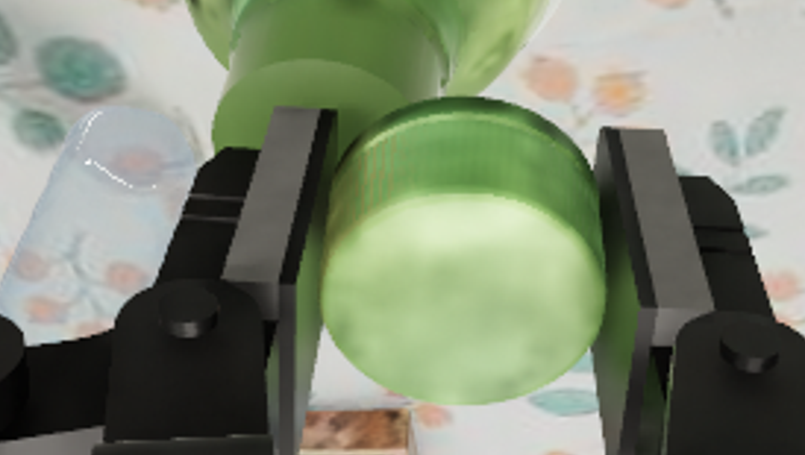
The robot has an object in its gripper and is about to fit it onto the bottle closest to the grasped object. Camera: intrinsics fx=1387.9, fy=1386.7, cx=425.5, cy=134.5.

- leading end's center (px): (463,208)
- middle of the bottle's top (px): (321,148)
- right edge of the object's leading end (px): (596,226)
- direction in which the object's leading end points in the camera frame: [0.03, -0.56, 0.83]
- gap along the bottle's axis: 0.46 cm
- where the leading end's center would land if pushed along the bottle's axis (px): (466,181)
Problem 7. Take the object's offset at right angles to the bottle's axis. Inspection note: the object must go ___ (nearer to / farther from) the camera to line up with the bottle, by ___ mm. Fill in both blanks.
Nearer to, 1.3 mm
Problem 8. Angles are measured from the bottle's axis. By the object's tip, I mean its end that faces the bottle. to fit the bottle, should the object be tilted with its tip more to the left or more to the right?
right
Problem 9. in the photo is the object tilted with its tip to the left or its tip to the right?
left
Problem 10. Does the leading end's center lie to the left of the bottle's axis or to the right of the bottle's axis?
right
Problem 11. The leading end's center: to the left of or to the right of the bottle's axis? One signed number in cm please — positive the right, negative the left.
+1.70
